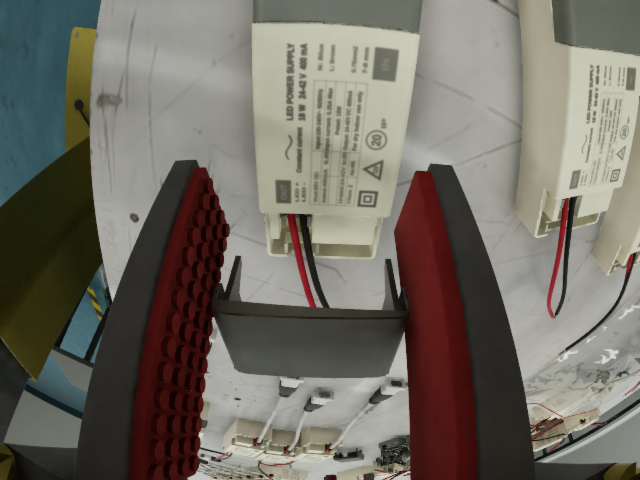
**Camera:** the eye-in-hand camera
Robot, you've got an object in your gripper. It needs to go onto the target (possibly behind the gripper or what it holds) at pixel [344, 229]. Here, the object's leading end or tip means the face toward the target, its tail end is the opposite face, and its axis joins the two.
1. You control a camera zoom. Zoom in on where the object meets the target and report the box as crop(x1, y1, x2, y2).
crop(200, 180, 410, 390)
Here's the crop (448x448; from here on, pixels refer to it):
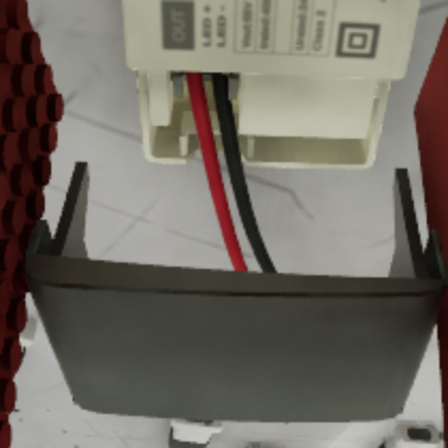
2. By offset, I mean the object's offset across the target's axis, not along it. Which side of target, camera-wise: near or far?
Near.
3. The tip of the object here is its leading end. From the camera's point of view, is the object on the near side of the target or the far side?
The near side.
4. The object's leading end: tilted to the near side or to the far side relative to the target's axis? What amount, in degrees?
Far side, 1°
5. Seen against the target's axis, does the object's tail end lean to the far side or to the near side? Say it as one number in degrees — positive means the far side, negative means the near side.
-1
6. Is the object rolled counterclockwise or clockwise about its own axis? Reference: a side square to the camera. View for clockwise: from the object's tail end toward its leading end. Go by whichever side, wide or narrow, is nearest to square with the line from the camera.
Counterclockwise
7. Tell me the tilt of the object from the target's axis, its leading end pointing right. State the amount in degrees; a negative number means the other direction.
+1
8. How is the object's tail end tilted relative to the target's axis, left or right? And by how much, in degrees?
Left, 1°
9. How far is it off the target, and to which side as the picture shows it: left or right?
9.3 mm to the left
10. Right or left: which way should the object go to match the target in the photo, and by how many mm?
Right, 9.3 mm
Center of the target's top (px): (307, 104)
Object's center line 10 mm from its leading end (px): (237, 304)
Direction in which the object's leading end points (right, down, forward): [0.02, -0.61, 0.79]
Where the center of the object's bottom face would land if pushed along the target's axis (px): (244, 101)
